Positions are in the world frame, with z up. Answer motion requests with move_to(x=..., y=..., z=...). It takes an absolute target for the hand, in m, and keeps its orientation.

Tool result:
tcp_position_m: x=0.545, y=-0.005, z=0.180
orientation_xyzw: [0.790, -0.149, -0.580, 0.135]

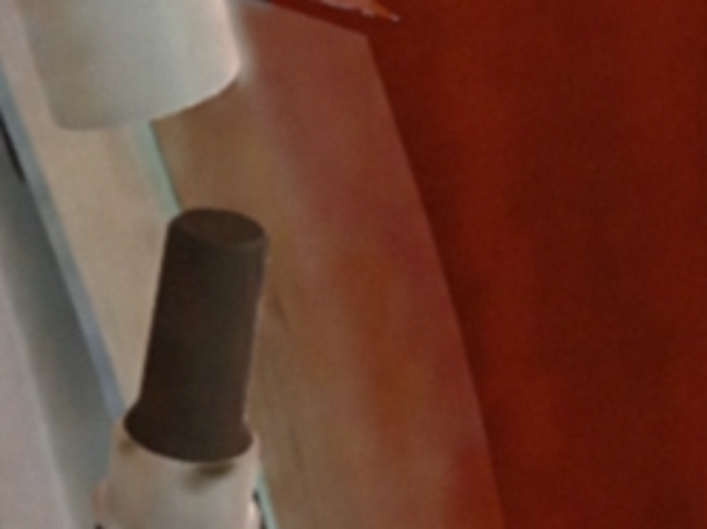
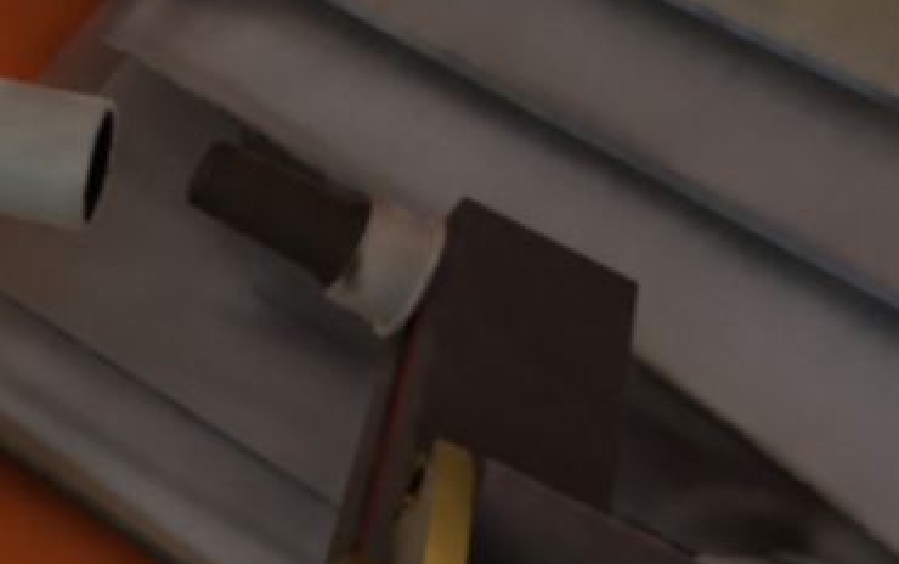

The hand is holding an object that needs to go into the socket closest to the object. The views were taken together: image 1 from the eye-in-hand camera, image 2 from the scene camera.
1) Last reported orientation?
[0.790, -0.149, -0.580, 0.135]
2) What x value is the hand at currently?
0.545
